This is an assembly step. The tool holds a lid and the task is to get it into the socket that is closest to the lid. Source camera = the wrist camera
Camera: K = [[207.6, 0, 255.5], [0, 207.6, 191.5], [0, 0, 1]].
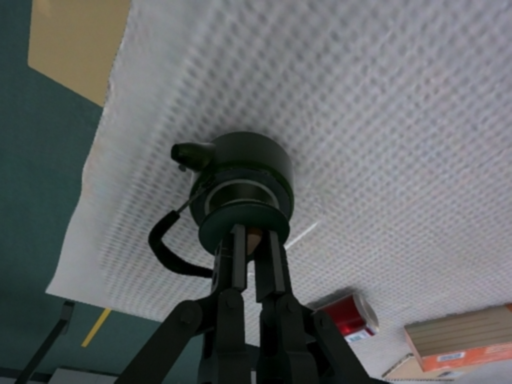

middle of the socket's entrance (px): (242, 211)
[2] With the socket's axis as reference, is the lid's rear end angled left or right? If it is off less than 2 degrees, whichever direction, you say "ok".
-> right
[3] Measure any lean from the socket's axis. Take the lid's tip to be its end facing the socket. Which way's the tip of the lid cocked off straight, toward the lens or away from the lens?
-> Toward
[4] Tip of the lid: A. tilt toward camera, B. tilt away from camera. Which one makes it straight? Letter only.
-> B
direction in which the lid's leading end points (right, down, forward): [-0.10, -0.64, 0.76]
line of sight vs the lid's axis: 48 degrees
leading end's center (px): (244, 222)
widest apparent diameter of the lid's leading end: 66 px
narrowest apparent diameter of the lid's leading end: 44 px
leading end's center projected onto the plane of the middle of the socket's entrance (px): (244, 207)
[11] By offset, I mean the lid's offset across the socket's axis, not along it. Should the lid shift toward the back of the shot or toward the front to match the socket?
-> Toward the back
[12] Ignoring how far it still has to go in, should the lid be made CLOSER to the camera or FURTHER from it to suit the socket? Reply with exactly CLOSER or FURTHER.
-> FURTHER
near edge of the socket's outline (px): (243, 182)
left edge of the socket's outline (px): (207, 210)
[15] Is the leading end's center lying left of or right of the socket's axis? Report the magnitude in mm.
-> 2.0 mm right
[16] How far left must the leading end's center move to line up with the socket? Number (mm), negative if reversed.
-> 2.0
